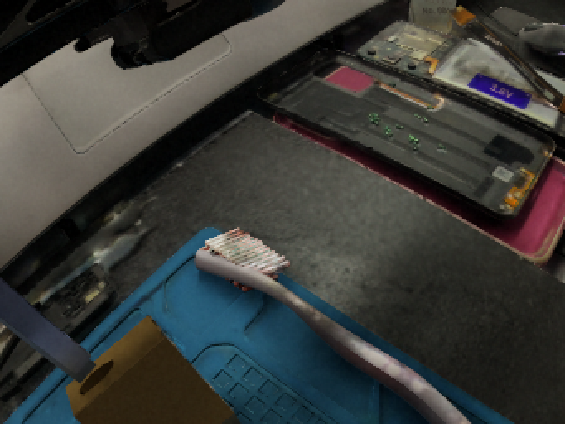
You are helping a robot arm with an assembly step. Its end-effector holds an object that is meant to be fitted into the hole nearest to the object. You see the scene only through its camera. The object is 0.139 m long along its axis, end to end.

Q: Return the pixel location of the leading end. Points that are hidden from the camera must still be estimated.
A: (87, 373)
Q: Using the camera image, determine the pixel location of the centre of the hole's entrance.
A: (96, 377)
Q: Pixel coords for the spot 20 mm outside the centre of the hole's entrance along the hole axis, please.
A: (51, 331)
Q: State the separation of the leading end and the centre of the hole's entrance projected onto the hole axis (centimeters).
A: 0.2
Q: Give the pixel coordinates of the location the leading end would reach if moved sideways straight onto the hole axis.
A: (92, 373)
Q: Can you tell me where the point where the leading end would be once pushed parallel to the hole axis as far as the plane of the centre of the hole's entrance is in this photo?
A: (91, 376)
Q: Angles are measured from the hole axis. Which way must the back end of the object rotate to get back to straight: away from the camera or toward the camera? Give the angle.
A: Away from the camera, 3°
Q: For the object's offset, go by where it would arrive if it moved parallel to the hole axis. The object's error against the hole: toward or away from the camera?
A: Away
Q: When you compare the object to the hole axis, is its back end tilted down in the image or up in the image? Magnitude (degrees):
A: 6 degrees down
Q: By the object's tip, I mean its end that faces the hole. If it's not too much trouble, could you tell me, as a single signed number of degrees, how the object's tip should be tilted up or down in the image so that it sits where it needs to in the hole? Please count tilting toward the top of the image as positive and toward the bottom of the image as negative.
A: -6°
